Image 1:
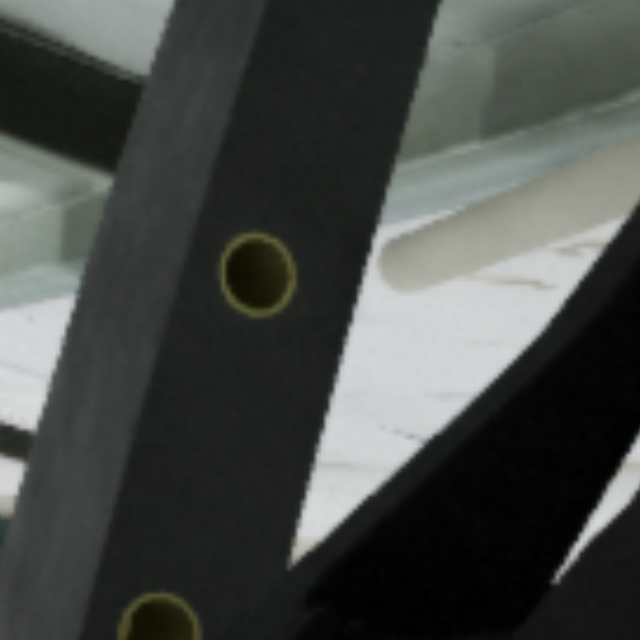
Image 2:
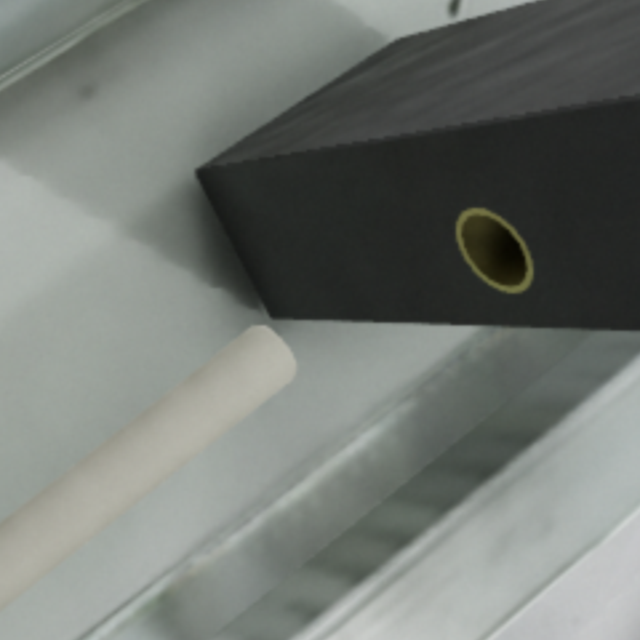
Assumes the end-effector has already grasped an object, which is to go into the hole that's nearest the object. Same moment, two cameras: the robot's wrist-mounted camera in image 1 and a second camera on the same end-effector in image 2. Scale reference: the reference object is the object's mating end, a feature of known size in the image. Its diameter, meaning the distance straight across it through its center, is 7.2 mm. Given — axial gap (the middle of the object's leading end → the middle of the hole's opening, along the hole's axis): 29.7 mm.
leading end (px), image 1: (402, 266)
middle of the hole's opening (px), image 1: (257, 274)
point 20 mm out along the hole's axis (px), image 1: (325, 261)
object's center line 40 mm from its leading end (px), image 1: (581, 195)
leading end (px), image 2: (276, 349)
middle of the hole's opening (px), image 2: (493, 250)
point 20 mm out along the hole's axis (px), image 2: (366, 343)
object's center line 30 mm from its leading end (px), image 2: (60, 519)
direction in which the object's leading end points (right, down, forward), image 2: [0.78, -0.59, 0.21]
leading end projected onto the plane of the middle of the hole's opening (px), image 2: (471, 209)
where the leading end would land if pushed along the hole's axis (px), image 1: (293, 284)
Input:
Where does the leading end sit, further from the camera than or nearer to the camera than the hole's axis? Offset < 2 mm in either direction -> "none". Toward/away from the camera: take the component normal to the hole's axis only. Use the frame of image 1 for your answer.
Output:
further
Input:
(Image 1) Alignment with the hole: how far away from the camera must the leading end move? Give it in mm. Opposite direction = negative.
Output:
-5.0
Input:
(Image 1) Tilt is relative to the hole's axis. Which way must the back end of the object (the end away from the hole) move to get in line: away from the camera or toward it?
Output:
Away from the camera
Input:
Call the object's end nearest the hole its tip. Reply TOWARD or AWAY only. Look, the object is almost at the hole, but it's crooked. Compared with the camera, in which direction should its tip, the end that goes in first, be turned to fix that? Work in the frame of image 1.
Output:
TOWARD
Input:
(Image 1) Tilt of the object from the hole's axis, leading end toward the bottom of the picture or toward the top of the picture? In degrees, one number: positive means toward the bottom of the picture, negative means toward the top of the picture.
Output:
+5.5
